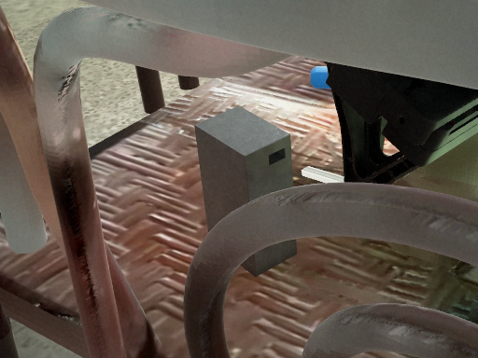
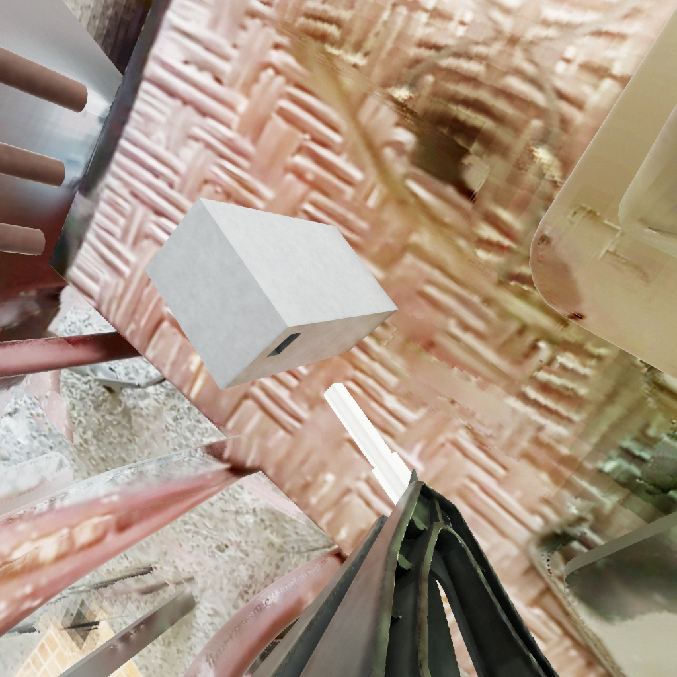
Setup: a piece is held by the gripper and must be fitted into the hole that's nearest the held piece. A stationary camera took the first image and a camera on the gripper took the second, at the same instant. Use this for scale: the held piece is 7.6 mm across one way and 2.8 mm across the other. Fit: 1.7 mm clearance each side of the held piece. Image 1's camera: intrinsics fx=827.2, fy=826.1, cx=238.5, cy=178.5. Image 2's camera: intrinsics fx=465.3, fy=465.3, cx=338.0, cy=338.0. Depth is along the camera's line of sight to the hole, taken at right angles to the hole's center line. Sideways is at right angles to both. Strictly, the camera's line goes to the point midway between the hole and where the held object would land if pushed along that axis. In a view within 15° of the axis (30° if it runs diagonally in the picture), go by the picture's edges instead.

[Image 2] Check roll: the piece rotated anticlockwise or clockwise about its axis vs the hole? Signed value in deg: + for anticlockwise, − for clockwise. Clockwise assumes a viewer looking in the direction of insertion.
+1
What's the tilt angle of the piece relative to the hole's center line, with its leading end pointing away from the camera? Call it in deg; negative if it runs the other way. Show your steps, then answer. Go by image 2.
If it were straight, the piece would be seen about 83° from end-on
It's seen about 72° from end-on
Its tail end leans 83 - 72 = 11° nearer to the camera, so its leading end points further from the camera
Answer: +11
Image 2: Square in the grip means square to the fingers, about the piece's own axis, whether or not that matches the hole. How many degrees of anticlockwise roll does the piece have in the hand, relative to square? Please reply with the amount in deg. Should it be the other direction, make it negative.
+1
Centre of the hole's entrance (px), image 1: [277, 156]
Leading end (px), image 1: [304, 170]
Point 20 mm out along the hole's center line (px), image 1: [302, 171]
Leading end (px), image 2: [331, 387]
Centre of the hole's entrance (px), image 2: [284, 344]
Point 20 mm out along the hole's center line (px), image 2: [324, 403]
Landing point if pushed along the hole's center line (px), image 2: [296, 336]
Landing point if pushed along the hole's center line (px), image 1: [282, 157]
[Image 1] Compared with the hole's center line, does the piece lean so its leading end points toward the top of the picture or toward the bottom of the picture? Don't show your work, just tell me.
Down
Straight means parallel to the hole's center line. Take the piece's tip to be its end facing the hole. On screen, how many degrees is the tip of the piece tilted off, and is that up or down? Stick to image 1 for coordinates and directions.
10°, down
